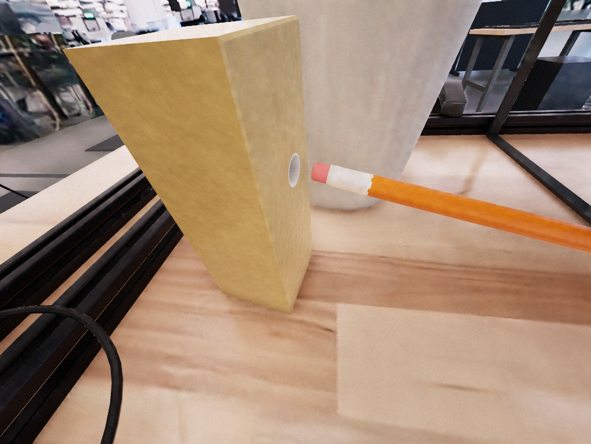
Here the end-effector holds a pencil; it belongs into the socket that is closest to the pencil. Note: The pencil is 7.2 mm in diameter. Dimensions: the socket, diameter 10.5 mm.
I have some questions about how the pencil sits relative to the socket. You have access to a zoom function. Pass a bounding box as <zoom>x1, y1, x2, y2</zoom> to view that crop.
<zoom>270, 60, 430, 220</zoom>
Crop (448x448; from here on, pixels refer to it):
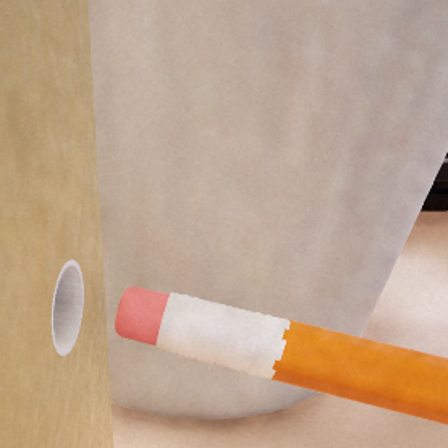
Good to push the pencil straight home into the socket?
No. Swing the pencil's back end 8° toward the top of the picture and 8° toward the viewer, pivoting on its leading end. Then push it straight in.
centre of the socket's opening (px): (68, 308)
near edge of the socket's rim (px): (53, 307)
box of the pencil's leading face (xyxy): [112, 284, 126, 334]
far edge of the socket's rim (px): (81, 309)
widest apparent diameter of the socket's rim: 86 px
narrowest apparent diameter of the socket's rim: 28 px
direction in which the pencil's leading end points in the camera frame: [-0.95, -0.27, 0.14]
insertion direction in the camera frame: [-0.94, -0.17, 0.29]
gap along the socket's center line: 6.5 mm
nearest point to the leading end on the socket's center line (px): (118, 314)
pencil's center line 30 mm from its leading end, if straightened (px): (387, 339)
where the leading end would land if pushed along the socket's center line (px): (69, 304)
